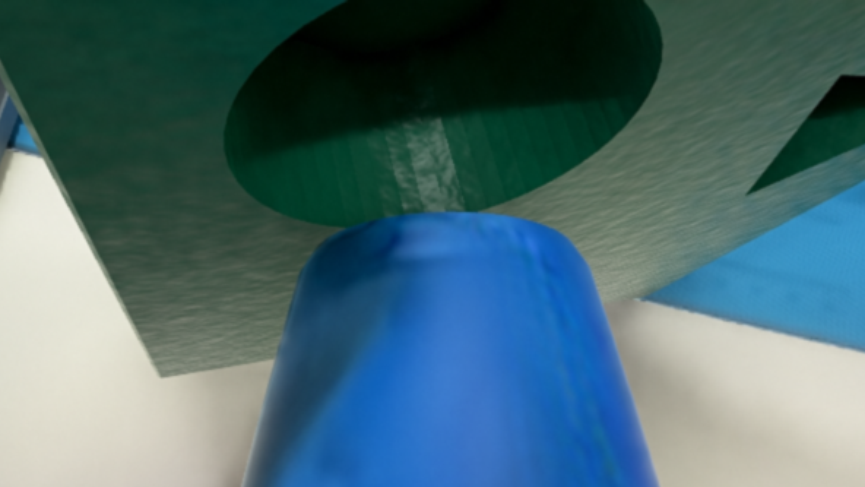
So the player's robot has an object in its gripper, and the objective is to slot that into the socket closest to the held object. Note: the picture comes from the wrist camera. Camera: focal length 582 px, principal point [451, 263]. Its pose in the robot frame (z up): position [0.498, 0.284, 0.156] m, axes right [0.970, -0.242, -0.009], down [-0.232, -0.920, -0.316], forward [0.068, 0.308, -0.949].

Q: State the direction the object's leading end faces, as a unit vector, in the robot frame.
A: [0.22, 0.98, -0.02]
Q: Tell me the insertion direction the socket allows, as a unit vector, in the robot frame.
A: [0.00, 1.00, 0.00]
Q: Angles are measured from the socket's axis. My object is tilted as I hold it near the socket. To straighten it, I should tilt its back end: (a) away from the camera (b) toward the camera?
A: a
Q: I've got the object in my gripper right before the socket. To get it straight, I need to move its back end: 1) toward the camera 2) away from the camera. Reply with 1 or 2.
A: 2
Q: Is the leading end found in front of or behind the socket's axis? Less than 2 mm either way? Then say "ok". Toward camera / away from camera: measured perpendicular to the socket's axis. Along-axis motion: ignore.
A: Behind
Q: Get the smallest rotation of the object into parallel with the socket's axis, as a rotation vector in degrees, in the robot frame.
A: [1, 0, 12]
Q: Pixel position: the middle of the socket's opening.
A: [449, 136]
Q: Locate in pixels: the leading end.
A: [444, 256]
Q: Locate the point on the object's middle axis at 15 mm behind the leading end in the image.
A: [447, 397]
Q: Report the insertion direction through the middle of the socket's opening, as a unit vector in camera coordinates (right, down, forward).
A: [-0.24, -0.92, 0.31]
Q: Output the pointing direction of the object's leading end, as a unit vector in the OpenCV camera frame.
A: [-0.03, -0.94, 0.33]
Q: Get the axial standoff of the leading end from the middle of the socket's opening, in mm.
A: 7
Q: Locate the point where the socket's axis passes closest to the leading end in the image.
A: [469, 207]
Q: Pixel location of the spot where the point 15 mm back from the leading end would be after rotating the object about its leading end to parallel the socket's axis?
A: [479, 393]
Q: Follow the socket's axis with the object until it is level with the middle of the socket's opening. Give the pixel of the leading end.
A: [428, 196]
